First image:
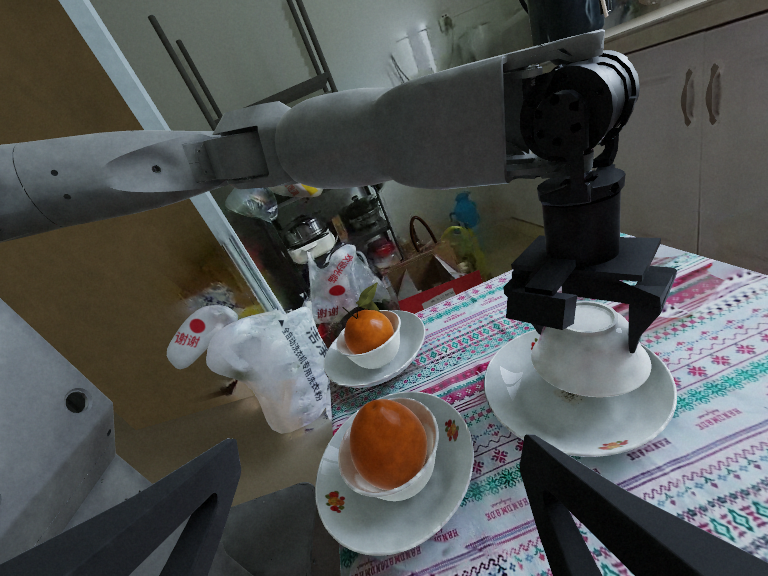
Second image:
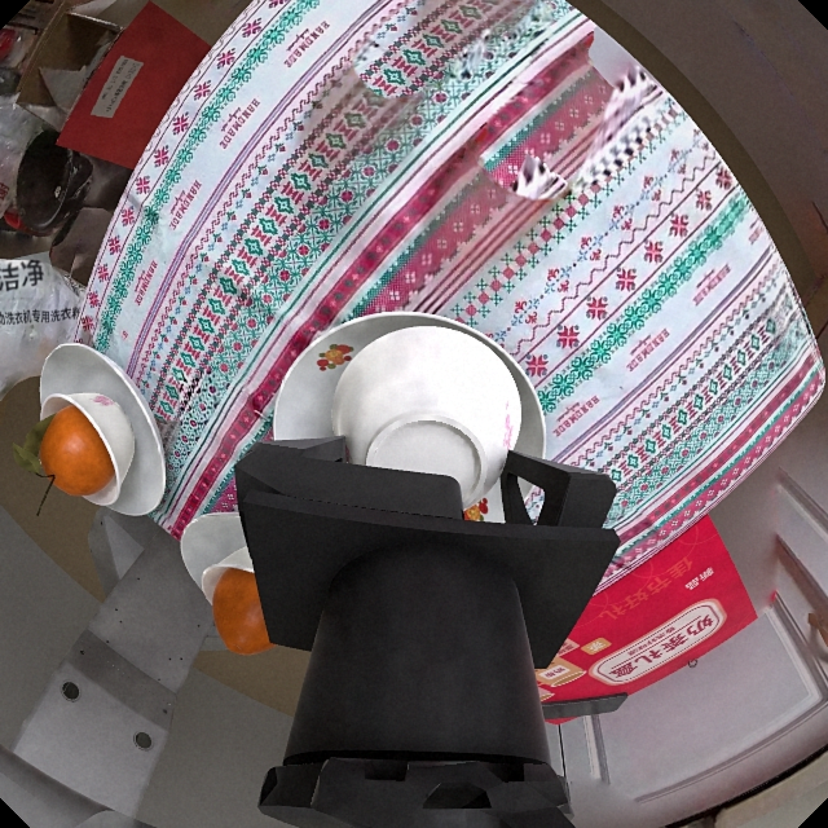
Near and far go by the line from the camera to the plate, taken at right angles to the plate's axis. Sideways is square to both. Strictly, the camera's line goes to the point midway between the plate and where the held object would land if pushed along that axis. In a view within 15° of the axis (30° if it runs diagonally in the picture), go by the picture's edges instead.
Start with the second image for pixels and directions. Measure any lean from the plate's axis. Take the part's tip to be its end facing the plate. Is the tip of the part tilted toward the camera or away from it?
away

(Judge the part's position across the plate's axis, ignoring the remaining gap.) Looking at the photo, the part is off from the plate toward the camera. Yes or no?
Yes

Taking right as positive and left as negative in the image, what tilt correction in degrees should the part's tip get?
2.8°

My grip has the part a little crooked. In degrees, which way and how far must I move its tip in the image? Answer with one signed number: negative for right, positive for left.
-2.8°

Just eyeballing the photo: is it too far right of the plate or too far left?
It's too far right.

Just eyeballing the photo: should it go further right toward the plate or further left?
It should go further left.

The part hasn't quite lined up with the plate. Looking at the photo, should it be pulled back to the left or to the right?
It should be pulled back to the left.
